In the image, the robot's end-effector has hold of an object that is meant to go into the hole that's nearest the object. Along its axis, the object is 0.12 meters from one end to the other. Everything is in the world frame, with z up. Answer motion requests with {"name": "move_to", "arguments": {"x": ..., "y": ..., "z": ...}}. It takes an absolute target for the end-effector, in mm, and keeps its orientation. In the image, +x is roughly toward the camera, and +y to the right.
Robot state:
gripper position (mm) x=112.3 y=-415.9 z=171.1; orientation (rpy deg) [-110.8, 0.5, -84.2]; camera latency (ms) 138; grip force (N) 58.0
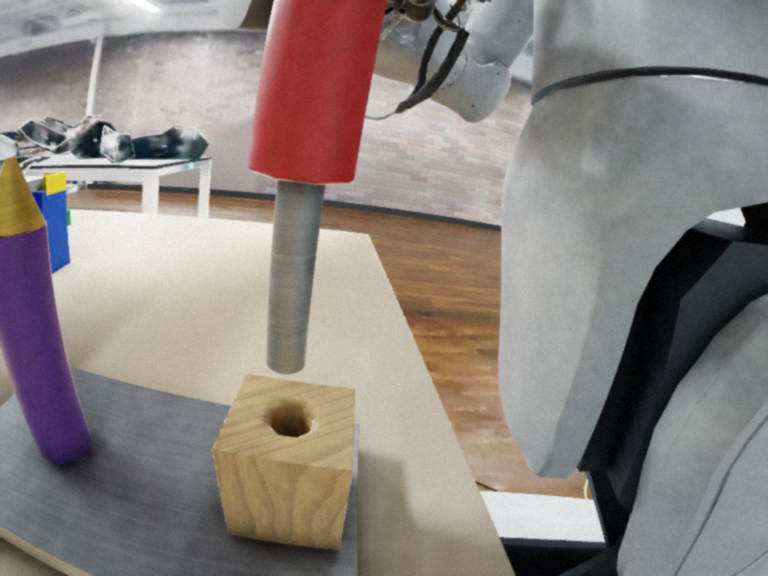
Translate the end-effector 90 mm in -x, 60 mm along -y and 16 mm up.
{"name": "move_to", "arguments": {"x": 22.3, "y": -475.9, "z": 187.1}}
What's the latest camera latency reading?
138 ms
